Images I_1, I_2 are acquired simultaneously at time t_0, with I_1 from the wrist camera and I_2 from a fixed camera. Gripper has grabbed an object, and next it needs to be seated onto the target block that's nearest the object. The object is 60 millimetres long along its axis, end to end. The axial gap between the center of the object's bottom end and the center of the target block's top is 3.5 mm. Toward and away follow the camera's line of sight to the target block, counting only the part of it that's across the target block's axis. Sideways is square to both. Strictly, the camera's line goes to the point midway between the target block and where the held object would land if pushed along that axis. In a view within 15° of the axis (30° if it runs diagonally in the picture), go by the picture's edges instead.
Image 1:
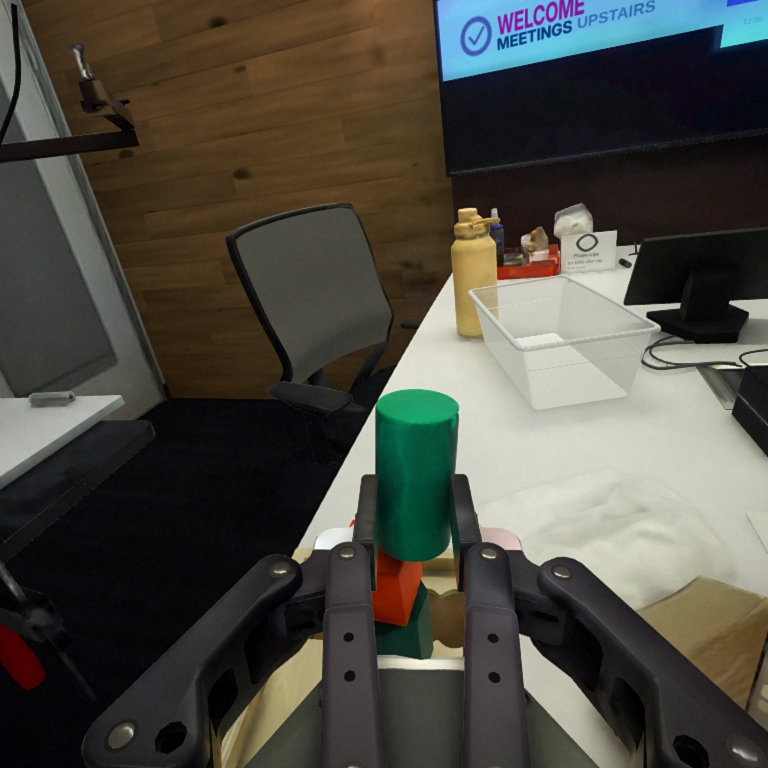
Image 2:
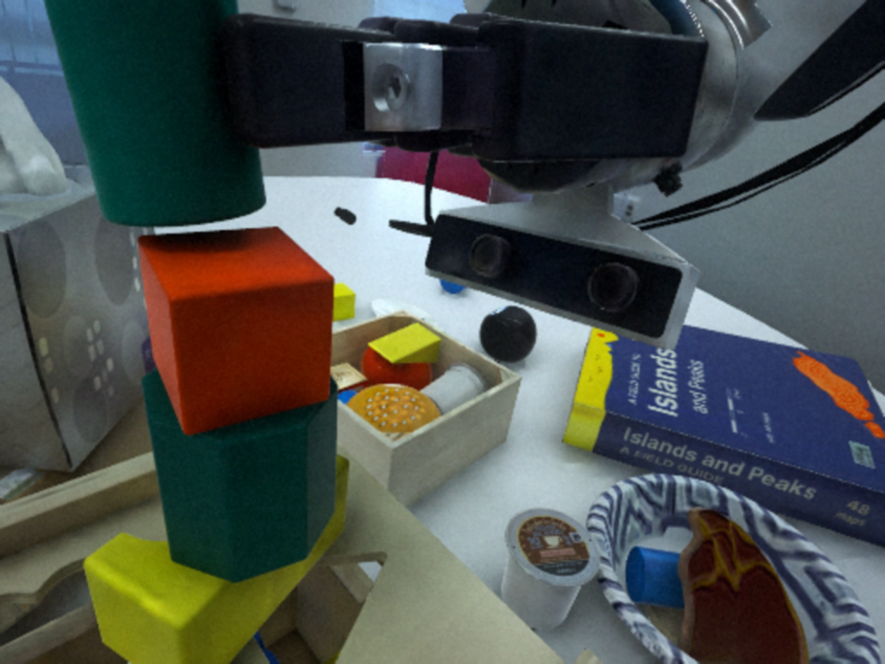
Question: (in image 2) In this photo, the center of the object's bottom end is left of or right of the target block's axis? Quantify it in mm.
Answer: left, 7.6 mm
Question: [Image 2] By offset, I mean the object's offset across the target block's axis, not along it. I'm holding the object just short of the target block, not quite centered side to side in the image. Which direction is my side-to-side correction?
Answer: Rightward.
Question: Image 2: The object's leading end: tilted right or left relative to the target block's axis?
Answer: right
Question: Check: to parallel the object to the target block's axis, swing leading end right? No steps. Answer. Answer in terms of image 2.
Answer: no
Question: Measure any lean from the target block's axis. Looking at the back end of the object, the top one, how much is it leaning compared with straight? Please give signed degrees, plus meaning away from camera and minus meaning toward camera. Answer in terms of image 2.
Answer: +6°
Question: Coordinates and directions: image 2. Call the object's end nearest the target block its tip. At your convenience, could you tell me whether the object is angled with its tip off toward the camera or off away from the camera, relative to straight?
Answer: Toward
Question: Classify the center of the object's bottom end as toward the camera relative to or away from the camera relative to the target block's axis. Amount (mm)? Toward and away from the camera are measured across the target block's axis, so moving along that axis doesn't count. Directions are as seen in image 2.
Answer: away, 15.3 mm
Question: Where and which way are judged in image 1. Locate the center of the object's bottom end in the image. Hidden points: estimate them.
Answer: (412, 536)
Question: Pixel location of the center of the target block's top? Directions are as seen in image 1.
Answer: (373, 544)
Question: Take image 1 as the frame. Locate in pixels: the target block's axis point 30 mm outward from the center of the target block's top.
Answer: (361, 487)
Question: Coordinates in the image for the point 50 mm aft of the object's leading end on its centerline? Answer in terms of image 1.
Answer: (416, 428)
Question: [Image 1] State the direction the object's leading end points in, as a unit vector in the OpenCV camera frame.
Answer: [0.00, 0.92, 0.38]
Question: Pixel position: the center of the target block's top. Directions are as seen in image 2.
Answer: (233, 253)
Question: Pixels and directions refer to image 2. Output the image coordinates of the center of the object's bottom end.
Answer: (189, 210)
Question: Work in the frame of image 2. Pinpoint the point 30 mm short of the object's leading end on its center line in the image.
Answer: (155, 44)
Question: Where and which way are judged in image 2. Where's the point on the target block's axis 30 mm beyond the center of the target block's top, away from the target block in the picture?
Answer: (226, 82)
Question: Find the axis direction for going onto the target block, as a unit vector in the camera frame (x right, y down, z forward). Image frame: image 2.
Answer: [-0.14, 0.87, 0.47]
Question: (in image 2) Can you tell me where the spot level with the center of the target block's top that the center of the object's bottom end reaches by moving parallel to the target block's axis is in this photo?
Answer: (190, 227)
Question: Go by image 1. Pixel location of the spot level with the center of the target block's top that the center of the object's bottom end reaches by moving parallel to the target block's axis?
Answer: (413, 542)
